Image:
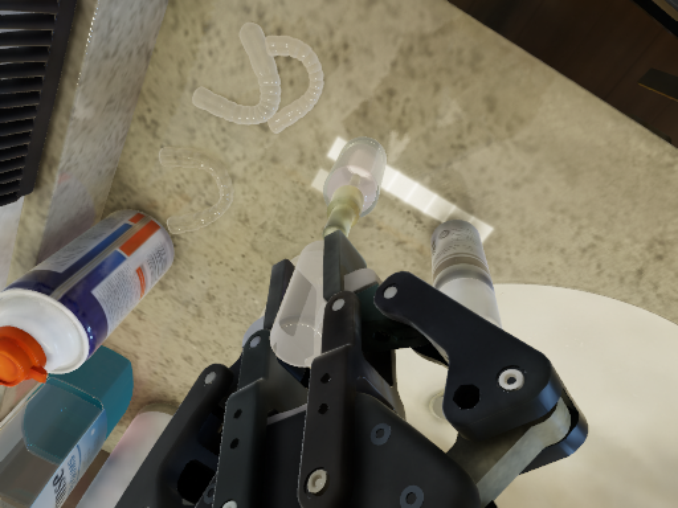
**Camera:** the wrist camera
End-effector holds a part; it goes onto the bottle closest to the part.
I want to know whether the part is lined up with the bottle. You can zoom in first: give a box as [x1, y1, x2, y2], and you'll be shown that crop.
[270, 170, 420, 320]
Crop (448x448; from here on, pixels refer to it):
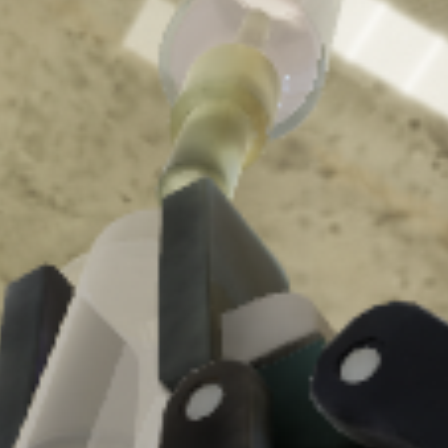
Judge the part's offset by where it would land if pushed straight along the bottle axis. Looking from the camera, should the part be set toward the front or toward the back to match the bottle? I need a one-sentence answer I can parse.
It should be set toward the back.
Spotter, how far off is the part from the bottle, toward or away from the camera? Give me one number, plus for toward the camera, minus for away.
+3 mm
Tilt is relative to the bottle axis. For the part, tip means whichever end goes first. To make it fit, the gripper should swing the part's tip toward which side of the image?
Right
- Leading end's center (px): (161, 277)
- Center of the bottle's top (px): (192, 198)
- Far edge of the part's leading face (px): (140, 339)
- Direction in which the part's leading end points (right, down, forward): [0.10, -0.46, 0.88]
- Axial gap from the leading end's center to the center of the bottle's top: 32 mm
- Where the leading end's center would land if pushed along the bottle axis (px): (195, 179)
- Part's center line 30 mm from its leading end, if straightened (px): (118, 399)
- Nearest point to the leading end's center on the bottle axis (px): (157, 298)
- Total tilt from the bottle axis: 2.3 degrees
